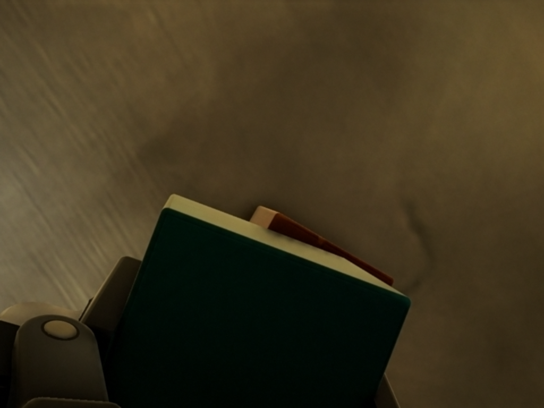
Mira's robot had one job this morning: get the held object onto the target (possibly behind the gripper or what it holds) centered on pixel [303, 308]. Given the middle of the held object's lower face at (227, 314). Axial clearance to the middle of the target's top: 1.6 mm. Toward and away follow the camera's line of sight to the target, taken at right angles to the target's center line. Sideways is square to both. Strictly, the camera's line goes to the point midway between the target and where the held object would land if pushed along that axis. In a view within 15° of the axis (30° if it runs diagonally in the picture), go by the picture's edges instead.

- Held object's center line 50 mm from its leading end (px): (241, 382)
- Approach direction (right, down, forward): [-0.15, -0.06, 0.99]
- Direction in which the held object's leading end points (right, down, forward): [-0.13, -0.07, 0.99]
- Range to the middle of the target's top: 16.8 cm
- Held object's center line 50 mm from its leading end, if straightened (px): (248, 379)
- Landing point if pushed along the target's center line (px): (226, 313)
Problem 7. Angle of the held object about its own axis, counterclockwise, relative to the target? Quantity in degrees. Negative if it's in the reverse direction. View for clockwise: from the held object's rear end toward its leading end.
8.9
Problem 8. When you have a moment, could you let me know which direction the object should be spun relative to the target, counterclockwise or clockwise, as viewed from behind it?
Clockwise
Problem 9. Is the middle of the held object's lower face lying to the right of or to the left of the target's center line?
Left
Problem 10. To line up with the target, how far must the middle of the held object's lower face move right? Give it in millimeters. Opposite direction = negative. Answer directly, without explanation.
18
